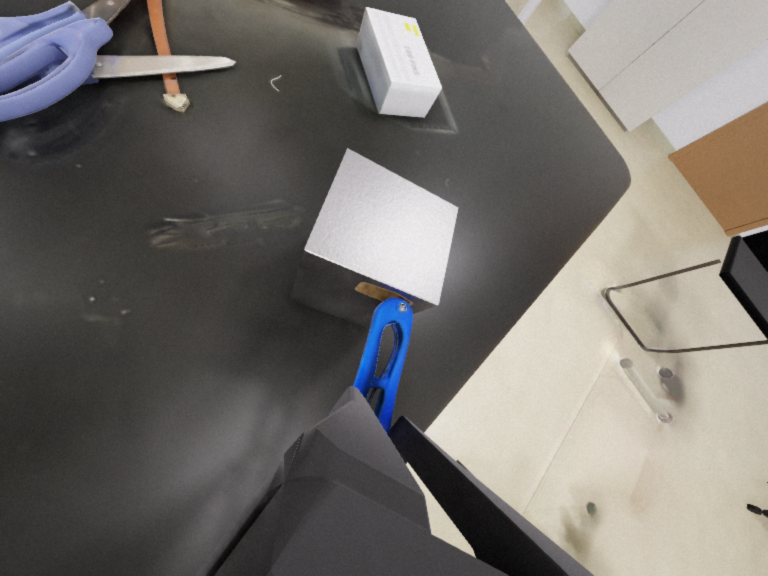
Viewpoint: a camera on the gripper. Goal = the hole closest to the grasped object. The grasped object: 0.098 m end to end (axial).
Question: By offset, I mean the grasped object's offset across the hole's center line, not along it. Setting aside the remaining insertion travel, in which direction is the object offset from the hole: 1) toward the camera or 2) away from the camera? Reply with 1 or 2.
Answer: 1

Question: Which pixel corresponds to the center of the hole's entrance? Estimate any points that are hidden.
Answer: [384, 295]

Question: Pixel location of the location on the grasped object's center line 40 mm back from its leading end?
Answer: [375, 388]

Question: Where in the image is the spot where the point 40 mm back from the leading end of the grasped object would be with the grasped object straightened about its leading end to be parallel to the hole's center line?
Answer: [375, 388]

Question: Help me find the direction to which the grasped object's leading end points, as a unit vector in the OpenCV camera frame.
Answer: [0.26, -0.91, 0.34]

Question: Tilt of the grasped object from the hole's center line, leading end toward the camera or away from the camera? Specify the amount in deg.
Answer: toward, 1°

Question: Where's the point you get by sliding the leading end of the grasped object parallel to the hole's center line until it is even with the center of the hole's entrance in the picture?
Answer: [399, 297]

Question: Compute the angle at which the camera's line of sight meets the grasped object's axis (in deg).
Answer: 72°

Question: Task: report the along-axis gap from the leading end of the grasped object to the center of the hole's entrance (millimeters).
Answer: 1.3 mm

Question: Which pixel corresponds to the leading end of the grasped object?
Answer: [398, 299]
